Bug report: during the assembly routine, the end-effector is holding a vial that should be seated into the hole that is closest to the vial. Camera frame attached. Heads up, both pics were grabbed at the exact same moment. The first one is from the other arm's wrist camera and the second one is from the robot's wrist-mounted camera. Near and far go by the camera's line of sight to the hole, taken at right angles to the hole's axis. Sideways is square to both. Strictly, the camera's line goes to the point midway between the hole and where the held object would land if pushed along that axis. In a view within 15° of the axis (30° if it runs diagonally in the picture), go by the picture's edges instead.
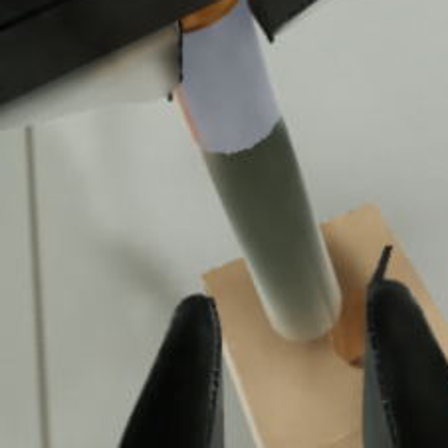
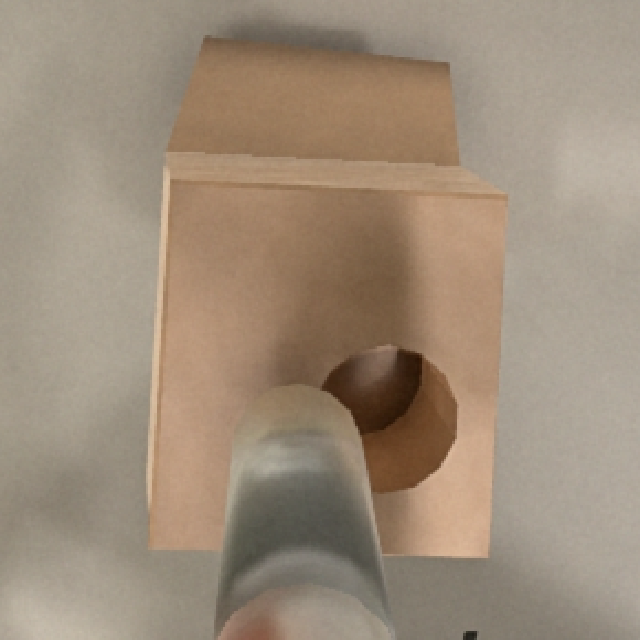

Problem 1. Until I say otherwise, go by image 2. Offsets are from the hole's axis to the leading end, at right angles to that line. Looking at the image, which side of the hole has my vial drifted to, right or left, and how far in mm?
Left, 10.8 mm
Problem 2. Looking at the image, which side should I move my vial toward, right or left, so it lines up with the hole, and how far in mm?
Right, 10.8 mm
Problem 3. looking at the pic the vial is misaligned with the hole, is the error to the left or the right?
to the left
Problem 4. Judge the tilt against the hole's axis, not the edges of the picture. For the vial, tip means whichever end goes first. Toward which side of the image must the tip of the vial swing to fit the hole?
Left
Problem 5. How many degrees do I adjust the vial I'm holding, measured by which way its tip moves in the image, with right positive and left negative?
-5°
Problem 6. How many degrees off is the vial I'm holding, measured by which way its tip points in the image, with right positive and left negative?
5°
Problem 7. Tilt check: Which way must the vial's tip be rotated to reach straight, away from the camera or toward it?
The tip must be rotated 2° toward the camera.
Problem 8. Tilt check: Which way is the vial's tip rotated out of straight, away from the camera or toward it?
The tip is rotated 2° away from the camera.
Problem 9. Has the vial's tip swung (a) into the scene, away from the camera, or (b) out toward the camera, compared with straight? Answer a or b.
a
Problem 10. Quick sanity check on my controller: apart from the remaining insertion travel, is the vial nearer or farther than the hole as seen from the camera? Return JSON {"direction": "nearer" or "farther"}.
{"direction": "nearer"}
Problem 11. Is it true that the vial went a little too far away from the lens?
No
